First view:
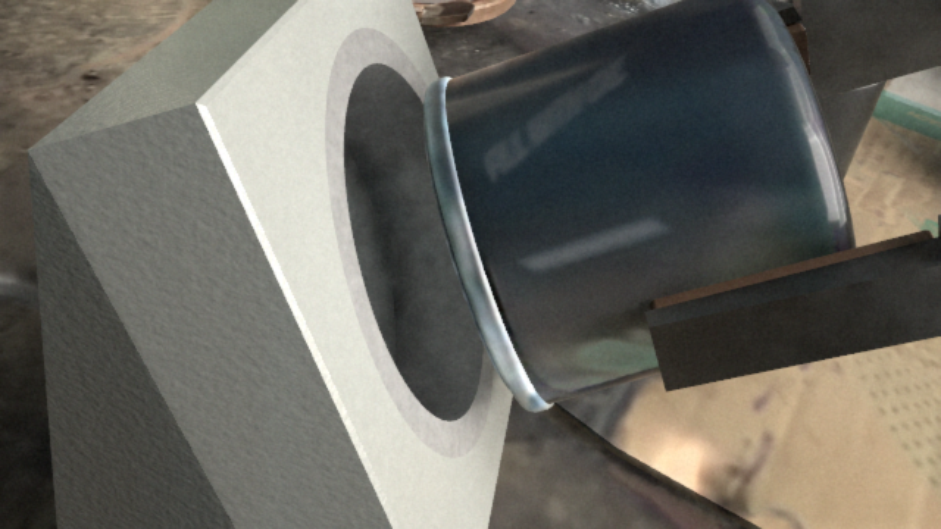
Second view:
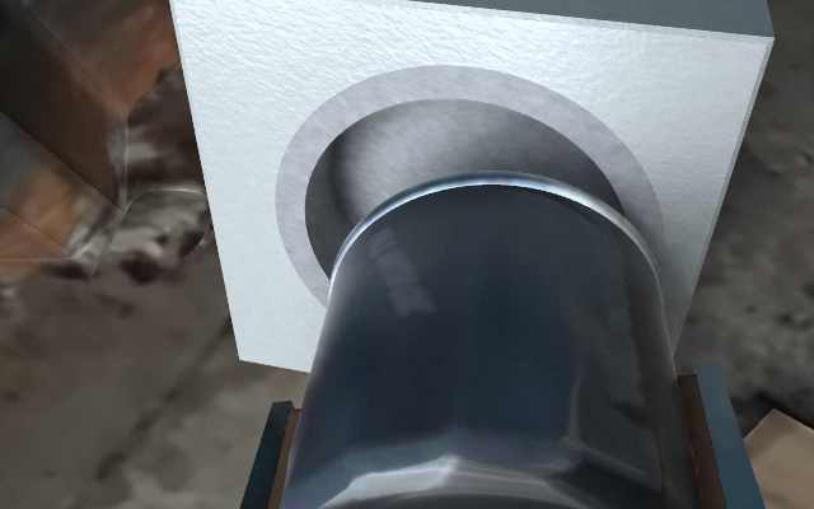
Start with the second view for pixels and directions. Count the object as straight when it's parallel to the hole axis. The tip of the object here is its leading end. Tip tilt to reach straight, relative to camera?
3° toward the camera.

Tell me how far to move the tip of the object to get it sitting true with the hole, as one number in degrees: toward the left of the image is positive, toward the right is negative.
-7°

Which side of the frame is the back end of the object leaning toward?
Right

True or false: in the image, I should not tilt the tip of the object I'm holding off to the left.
True

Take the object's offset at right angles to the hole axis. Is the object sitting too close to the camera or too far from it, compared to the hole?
Too far

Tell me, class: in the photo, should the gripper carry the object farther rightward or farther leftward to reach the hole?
It should carry it farther leftward.
